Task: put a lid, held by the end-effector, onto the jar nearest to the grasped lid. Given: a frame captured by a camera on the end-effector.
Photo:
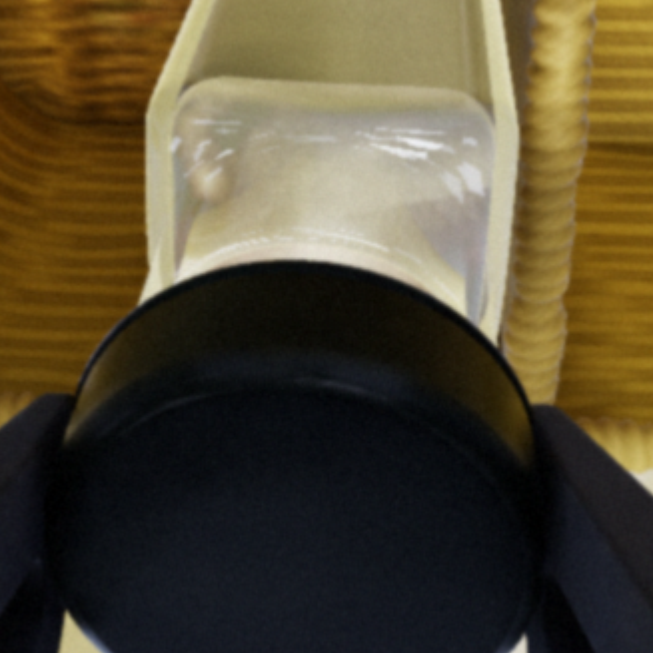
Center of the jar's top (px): [312, 378]
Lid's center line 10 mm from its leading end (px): [293, 537]
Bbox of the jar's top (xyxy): [129, 226, 498, 508]
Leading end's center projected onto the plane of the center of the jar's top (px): [310, 380]
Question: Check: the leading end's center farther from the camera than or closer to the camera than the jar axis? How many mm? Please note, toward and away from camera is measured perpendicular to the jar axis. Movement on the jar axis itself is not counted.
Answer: 0.2 mm farther
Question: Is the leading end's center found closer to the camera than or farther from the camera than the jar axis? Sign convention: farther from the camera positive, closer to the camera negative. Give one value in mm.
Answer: 0.2
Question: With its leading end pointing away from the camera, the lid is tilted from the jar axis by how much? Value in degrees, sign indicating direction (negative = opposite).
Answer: 4
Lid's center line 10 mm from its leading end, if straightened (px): [292, 542]
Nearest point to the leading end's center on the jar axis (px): [304, 451]
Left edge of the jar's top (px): [127, 357]
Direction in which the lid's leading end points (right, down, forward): [0.07, -0.41, 0.91]
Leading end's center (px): [302, 453]
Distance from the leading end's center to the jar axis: 0.3 mm
